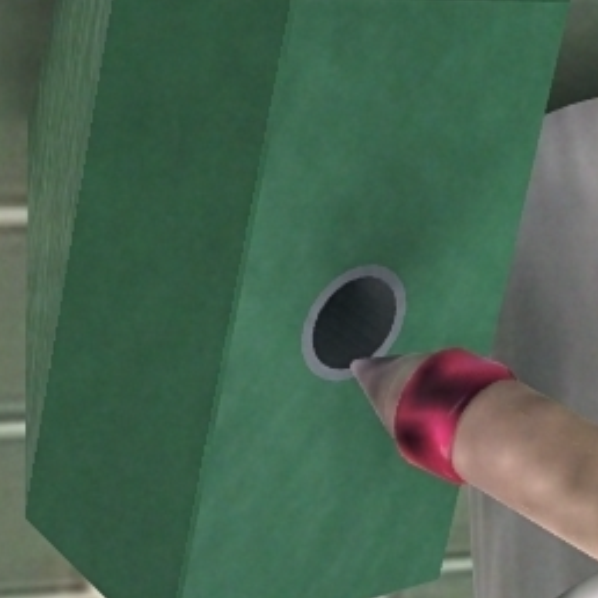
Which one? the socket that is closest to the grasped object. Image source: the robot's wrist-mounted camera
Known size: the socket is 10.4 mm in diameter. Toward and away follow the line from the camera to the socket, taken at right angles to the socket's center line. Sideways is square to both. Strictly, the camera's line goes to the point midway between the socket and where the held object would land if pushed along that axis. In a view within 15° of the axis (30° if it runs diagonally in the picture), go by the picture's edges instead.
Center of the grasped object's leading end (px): (353, 363)
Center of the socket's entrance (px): (355, 323)
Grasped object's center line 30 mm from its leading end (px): (572, 484)
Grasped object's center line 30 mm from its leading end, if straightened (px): (545, 501)
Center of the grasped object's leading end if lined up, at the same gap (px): (372, 334)
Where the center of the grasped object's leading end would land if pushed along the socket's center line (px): (336, 351)

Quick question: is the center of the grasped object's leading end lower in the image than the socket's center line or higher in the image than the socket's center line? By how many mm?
Lower, 3.4 mm

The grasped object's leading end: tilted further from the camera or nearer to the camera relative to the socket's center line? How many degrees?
Nearer, 4°

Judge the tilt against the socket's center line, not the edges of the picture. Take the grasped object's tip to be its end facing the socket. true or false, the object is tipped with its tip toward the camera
true

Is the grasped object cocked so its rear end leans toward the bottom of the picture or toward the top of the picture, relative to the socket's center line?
Up

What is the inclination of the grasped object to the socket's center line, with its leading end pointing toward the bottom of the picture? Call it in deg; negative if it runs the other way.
5
